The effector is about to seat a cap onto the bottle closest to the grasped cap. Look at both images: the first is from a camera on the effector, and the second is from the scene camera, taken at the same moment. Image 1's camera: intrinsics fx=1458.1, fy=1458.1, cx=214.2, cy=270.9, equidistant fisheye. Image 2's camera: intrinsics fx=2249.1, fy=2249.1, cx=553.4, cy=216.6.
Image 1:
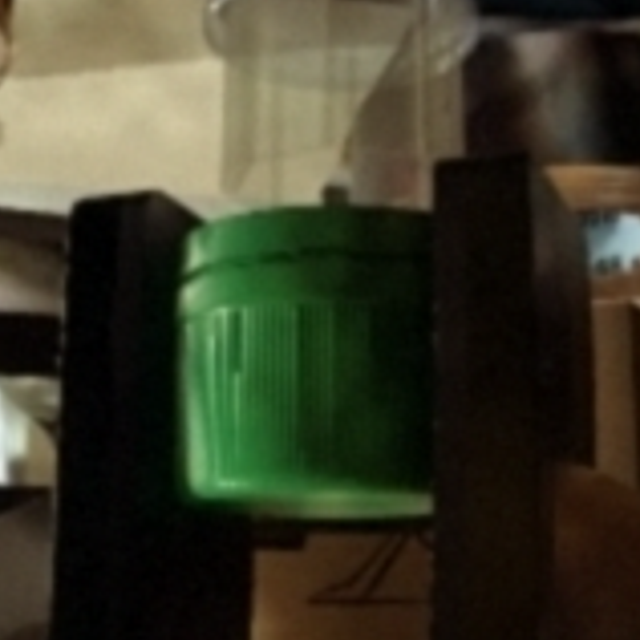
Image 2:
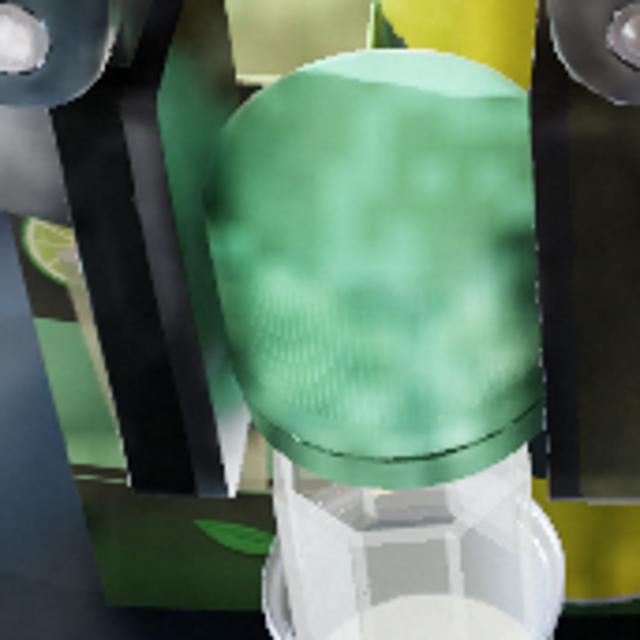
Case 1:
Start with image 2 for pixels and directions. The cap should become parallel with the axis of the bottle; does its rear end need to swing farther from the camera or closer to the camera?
Farther
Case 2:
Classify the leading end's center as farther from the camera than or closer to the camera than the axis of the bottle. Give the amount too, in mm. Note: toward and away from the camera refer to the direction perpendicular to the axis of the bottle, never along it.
2.8 mm farther
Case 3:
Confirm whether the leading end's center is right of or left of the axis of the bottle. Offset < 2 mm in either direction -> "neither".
neither
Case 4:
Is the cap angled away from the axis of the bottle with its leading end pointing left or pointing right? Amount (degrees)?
1 degree right
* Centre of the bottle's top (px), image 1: [341, 189]
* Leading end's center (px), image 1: [335, 246]
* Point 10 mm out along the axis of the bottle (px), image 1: [340, 302]
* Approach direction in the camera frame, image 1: [0.03, -0.95, 0.30]
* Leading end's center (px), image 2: [407, 362]
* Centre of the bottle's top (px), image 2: [400, 447]
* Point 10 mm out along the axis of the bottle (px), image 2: [390, 352]
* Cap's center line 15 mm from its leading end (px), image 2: [388, 219]
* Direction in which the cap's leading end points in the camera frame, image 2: [0.04, 0.72, 0.69]
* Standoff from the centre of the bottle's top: 6.1 mm
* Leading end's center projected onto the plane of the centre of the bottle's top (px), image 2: [412, 419]
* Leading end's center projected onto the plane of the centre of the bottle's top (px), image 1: [336, 176]
